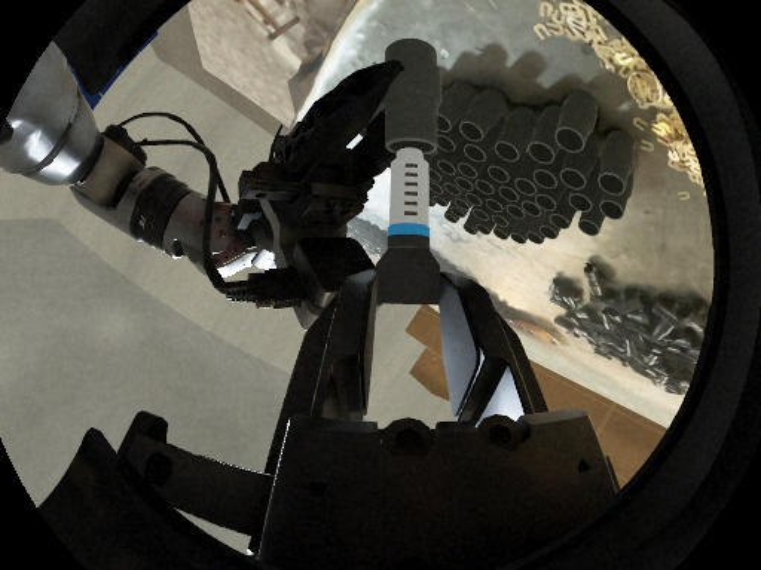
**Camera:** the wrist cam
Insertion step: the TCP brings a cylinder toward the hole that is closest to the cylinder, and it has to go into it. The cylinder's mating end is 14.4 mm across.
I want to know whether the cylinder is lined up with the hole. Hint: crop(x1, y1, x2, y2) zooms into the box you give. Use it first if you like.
crop(340, 110, 540, 310)
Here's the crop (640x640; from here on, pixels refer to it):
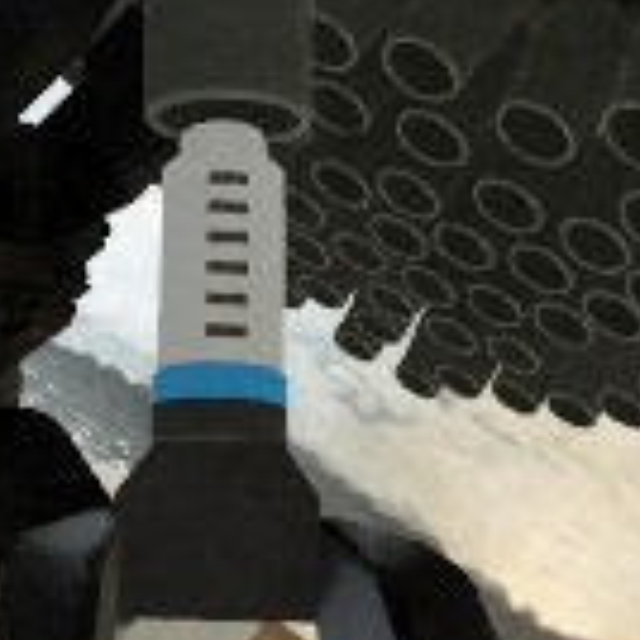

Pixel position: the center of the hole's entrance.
(228, 122)

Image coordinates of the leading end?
(223, 138)

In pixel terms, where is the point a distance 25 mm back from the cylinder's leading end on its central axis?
(221, 332)

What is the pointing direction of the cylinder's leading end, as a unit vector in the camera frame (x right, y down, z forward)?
[0.03, -1.00, -0.01]

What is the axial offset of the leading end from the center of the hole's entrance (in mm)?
3

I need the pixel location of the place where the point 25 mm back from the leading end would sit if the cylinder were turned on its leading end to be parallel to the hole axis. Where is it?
(220, 337)

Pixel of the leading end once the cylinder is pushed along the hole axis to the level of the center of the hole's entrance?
(223, 113)

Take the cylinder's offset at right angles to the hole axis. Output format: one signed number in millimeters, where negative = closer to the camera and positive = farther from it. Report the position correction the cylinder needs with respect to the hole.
3

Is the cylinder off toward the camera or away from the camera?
toward the camera

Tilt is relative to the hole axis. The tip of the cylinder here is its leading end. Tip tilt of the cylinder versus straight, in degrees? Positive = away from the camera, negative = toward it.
+8°
